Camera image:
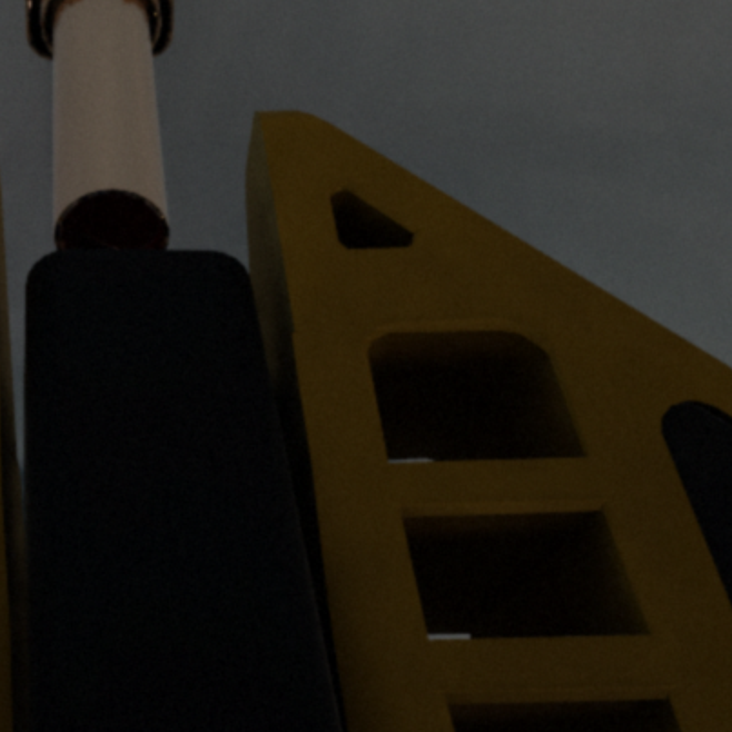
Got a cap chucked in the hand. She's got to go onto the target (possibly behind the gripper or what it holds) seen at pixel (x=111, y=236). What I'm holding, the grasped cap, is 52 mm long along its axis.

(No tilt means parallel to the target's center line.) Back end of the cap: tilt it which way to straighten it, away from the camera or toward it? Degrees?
Away from the camera, 2°
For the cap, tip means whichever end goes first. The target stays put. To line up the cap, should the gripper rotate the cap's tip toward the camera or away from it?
Rotate the tip 2° toward the camera.
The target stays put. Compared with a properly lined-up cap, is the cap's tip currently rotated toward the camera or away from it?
The tip is rotated 2° away from the camera.
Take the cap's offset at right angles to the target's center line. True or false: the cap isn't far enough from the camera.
True
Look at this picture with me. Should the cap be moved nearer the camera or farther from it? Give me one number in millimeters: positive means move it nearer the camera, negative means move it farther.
-6.2 mm
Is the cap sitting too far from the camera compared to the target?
No
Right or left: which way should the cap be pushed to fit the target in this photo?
It should be pushed to the left.
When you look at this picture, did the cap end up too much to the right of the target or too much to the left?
right
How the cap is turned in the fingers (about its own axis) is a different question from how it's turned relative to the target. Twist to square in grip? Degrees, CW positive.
-4°
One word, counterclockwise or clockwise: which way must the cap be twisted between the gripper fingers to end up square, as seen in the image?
counterclockwise
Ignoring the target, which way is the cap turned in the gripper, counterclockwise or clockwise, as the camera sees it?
It's turned clockwise in the gripper.
